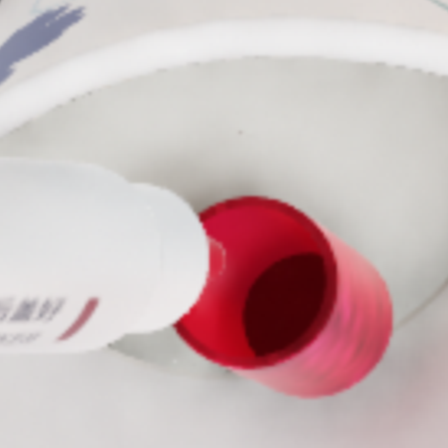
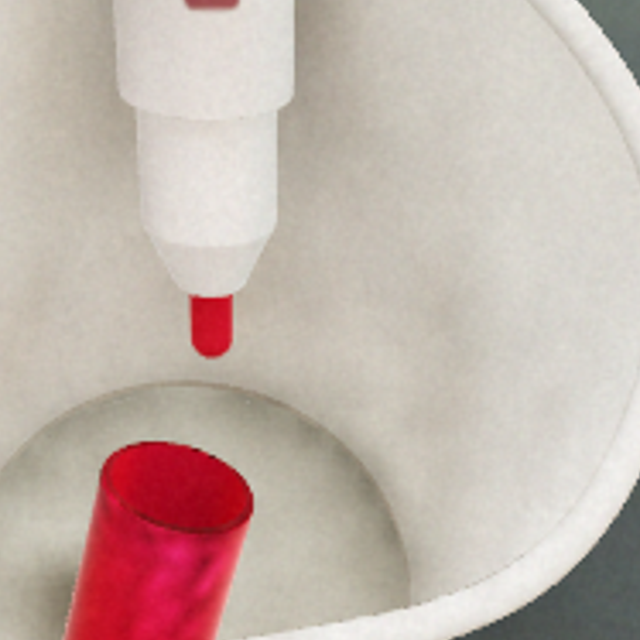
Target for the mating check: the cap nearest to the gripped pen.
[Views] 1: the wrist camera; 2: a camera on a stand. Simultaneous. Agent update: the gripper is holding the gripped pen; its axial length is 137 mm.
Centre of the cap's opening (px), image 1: [248, 281]
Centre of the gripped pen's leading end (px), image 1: [209, 259]
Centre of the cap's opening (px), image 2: [179, 485]
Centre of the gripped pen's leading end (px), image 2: [212, 354]
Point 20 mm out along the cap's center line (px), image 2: [224, 308]
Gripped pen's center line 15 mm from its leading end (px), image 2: [208, 197]
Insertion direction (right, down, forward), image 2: [-0.28, 0.72, 0.63]
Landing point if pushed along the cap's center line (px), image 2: [178, 484]
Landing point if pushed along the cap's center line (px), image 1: [246, 281]
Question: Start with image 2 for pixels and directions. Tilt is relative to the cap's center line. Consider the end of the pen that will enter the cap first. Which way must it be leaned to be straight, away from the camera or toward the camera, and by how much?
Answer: Away from the camera, 2°
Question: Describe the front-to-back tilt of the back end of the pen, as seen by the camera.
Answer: Leaning away from the camera
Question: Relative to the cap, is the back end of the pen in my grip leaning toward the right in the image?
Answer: No
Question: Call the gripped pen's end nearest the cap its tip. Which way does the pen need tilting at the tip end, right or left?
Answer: Left
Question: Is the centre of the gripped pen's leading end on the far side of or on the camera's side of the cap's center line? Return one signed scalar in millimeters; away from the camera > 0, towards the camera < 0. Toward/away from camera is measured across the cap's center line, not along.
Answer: 0.1
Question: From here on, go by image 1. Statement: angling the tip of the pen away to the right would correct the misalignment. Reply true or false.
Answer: false
